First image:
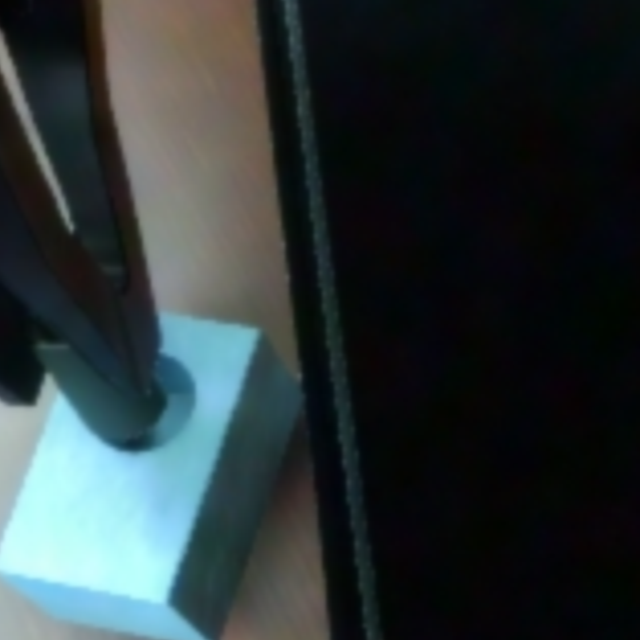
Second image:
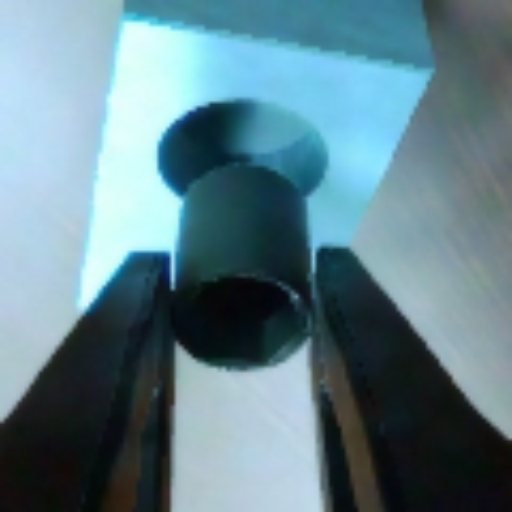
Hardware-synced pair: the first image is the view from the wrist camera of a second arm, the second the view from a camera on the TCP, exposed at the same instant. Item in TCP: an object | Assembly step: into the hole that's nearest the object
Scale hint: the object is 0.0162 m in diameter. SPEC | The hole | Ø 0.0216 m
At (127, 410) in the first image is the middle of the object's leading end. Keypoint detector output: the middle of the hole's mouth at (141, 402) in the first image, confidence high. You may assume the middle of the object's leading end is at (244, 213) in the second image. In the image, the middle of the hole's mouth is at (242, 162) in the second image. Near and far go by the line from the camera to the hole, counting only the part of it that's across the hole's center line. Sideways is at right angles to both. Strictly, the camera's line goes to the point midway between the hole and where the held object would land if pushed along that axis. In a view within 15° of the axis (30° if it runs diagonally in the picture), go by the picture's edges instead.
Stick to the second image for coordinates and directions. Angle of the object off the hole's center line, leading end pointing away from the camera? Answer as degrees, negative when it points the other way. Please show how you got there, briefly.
If it were straight, the object would be seen about 51° from end-on
It's seen about 38° from end-on
Its back end leans 51 - 38 = 13° closer to the camera, so its leading end points farther from the camera
Answer: 13
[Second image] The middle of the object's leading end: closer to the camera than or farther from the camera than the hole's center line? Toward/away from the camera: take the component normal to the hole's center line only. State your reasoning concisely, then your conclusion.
The second image: leading end at (244, 213), hole at (242, 162)
The first image: leading end at (127, 410), hole at (141, 402)
Let g be the gap along the axis, d the offset away from the second image's camera, and s the offset to the right in the second image
s ≈ 0.4 mm
In the second image it looks 6.5 mm out along the axis: 0.73 g + 0.68 d = 6.5
In the first image it looks 0.3 mm out along the axis: 0.73 g - 0.5 d - 0.46 s = 0.3
Solving: g = 4.2 mm, d = 5.1 mm
Answer: farther
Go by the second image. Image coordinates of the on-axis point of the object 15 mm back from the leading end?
(242, 296)
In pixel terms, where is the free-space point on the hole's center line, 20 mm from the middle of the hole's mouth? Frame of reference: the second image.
(239, 296)
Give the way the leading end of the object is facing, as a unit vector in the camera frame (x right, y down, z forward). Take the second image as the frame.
[0.00, -0.54, 0.84]
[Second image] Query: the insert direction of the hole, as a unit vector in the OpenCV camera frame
[0.01, -0.71, 0.71]
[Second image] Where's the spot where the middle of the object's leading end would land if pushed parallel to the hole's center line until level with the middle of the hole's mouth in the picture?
(245, 188)
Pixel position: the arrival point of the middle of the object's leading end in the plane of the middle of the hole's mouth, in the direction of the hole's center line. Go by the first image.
(140, 425)
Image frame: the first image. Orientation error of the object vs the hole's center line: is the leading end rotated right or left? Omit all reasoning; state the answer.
left
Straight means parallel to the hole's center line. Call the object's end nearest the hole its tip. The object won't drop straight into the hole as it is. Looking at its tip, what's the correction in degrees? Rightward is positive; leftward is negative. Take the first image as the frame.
+8°
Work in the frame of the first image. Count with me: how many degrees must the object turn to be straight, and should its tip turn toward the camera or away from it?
9 degrees, away from the camera.
